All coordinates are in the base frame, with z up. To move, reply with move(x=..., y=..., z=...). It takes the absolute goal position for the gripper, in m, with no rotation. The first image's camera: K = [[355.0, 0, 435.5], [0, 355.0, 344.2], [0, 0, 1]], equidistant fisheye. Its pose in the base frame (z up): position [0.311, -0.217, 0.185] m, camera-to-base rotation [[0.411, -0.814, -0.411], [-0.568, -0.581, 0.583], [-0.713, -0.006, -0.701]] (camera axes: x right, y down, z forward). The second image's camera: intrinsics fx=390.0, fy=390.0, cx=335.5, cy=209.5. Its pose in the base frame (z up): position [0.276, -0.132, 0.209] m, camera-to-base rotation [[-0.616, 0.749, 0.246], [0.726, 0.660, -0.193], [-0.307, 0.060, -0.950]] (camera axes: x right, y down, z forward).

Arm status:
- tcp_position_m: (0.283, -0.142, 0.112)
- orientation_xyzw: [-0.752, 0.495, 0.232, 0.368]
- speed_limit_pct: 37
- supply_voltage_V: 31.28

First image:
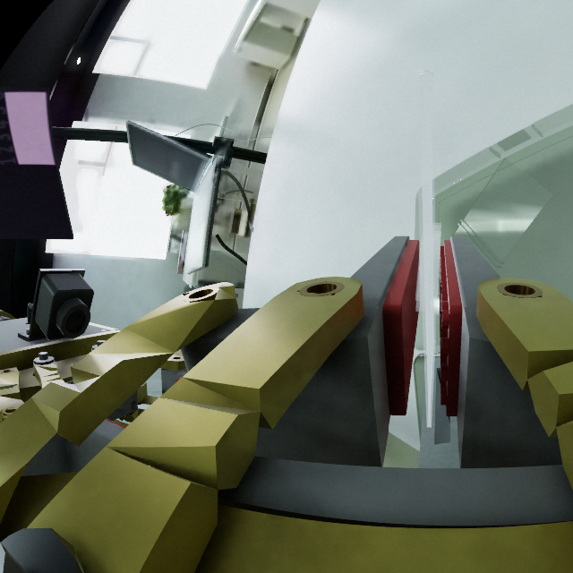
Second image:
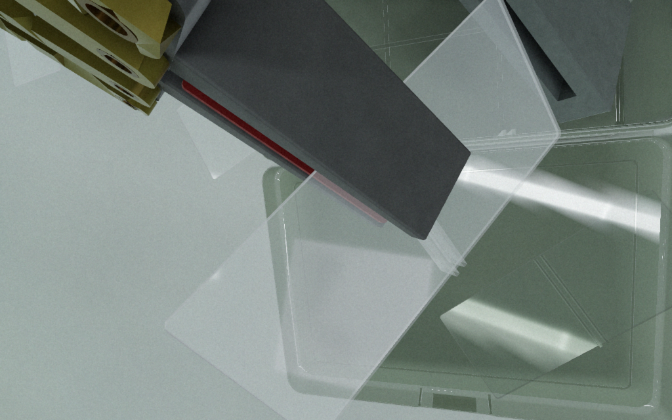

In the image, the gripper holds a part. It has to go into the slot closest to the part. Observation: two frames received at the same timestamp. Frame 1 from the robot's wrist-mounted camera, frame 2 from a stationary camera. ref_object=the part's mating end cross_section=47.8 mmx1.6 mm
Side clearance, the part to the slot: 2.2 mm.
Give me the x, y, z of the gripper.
(0.283, -0.142, 0.112)

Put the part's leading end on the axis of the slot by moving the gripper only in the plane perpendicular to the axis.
move(x=0.284, y=-0.145, z=0.112)

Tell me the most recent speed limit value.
37%
